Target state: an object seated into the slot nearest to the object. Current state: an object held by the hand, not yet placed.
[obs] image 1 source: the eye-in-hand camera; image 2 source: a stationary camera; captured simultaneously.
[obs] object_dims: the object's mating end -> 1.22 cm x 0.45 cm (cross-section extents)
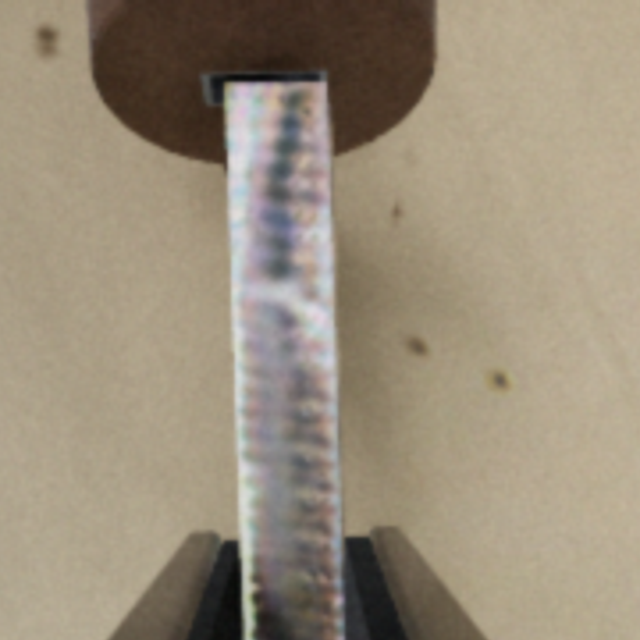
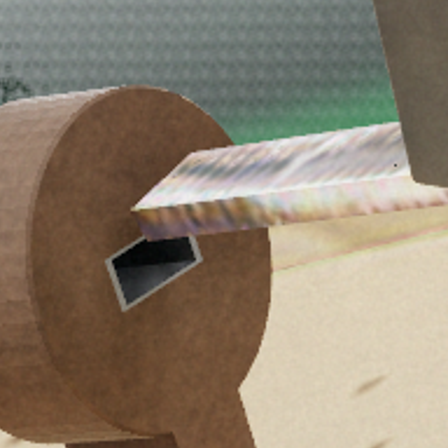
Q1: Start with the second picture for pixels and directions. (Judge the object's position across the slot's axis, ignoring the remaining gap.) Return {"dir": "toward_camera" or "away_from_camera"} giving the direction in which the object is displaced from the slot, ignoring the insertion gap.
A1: {"dir": "toward_camera"}

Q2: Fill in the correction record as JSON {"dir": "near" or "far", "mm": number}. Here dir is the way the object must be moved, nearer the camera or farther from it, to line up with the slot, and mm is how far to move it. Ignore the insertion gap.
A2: {"dir": "far", "mm": 0.8}

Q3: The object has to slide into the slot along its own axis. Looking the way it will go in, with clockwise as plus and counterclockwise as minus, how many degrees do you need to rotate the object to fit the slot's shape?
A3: +12°

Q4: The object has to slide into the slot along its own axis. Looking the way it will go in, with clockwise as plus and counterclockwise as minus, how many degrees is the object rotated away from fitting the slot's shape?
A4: -12°

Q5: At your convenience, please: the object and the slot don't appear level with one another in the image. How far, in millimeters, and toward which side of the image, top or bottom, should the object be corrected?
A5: Toward the bottom, 7.4 mm

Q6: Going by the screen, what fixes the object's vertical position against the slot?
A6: Bring it lower

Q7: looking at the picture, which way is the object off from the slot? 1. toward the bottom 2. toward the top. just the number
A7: 2
